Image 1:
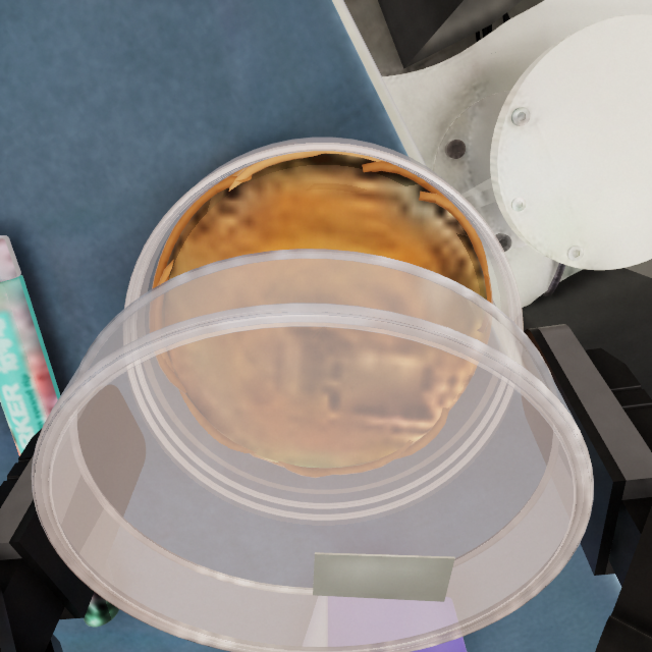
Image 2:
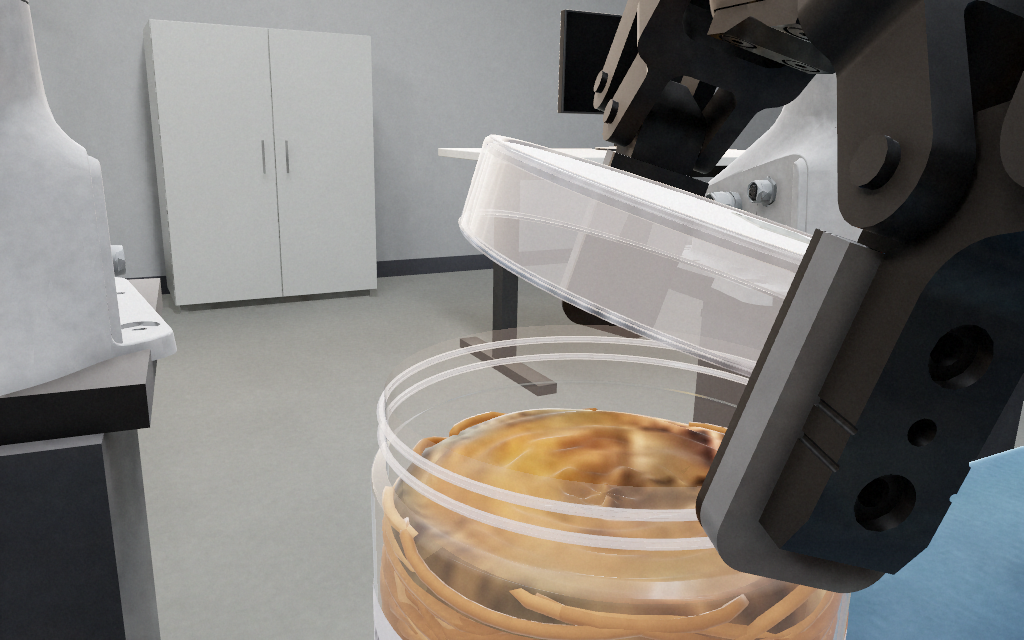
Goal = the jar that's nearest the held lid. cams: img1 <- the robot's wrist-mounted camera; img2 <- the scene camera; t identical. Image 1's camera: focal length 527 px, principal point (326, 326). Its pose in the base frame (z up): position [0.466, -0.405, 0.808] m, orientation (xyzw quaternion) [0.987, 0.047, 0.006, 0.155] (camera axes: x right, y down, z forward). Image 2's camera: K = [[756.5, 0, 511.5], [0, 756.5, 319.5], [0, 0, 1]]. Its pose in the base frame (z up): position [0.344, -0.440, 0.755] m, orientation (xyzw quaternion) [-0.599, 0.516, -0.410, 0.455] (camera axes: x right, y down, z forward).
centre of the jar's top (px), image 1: (322, 354)
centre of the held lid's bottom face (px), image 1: (315, 462)
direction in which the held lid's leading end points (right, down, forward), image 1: [0.01, -0.57, 0.82]
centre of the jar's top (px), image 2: (611, 398)
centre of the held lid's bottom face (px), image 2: (699, 299)
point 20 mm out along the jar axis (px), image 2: (617, 285)
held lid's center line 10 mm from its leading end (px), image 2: (722, 242)
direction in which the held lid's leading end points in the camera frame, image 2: [-0.31, 0.92, 0.26]
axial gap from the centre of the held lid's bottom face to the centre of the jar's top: 1.82 cm
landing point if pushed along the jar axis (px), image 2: (690, 403)
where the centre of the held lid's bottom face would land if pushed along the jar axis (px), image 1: (317, 414)
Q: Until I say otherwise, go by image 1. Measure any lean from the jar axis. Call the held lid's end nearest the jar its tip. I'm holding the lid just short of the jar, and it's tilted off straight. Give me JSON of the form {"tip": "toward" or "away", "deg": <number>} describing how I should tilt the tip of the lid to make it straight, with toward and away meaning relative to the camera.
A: {"tip": "away", "deg": 17}
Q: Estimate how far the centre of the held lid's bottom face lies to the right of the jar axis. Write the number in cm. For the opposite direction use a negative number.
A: -0.08
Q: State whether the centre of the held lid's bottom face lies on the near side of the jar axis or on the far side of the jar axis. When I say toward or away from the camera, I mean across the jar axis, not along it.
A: far side
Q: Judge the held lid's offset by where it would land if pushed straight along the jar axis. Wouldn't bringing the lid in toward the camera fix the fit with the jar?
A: Yes
